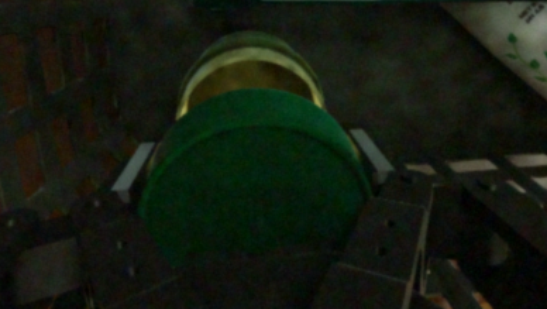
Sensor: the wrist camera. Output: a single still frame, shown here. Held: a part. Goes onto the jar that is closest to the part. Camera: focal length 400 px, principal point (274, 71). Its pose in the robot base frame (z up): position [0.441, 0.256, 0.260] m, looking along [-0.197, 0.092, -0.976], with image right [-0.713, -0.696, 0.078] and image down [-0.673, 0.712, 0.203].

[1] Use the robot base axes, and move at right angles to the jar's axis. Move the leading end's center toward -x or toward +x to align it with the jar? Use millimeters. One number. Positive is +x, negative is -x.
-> +6

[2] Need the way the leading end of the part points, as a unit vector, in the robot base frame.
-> [0.05, -0.06, -1.00]

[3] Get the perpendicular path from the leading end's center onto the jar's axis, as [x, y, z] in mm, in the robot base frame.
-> [5.8, -5.6, 0.0]

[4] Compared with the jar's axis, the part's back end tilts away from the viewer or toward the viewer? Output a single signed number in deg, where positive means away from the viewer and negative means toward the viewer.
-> +4

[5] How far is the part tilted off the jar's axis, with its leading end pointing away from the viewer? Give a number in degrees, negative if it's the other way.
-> -4

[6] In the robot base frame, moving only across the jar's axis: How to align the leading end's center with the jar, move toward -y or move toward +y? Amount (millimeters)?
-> -y, 6 mm

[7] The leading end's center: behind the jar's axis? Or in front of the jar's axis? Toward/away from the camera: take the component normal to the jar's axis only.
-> Behind

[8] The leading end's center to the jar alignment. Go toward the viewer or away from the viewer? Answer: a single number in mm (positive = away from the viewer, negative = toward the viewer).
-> -8

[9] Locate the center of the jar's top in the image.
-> (252, 131)

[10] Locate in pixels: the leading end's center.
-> (256, 186)

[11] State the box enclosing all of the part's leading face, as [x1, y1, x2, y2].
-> [150, 87, 357, 271]

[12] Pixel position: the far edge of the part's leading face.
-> (262, 271)

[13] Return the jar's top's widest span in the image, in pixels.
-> 156 px

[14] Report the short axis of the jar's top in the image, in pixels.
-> 145 px

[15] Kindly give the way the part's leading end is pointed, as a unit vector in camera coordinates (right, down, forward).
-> [-0.07, -0.27, 0.96]

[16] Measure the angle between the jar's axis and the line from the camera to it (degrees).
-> 20 deg

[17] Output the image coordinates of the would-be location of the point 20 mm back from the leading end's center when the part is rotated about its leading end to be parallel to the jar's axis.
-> (258, 220)

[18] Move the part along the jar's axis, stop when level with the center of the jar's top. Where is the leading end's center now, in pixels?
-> (253, 150)

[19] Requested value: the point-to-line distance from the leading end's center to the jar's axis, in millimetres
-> 8 mm
